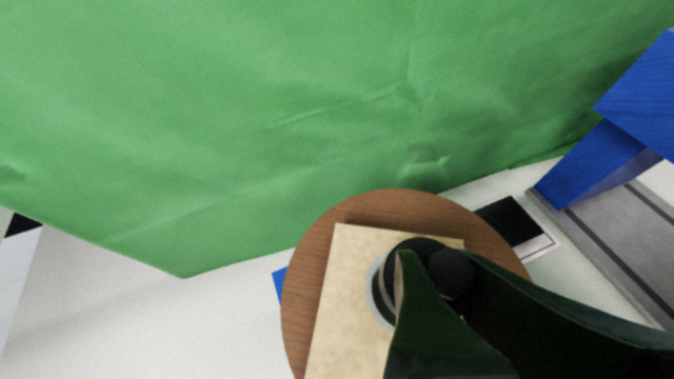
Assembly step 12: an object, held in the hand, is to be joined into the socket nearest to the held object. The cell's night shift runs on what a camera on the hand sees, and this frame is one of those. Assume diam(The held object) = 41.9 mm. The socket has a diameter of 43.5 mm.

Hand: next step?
Swing the object's tail end 6° to the left and 7° toward the top of the picture, pivoting on its leading end. Shift the object 2.7 mm to the left and 2.0 mm toward the bottom of the picture. Then slide it straight in.

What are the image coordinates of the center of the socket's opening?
(410, 289)

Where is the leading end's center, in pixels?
(417, 282)

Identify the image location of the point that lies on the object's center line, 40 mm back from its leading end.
(447, 271)

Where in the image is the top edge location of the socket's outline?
(404, 251)

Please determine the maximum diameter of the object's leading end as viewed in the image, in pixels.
86 px

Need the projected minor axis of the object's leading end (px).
74 px

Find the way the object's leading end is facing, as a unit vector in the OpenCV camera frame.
[-0.02, 0.44, 0.90]

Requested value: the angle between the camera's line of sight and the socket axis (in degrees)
15°

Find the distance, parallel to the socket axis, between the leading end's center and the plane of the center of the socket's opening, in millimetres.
6.6 mm

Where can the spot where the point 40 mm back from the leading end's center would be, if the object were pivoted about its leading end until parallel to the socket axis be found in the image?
(435, 259)
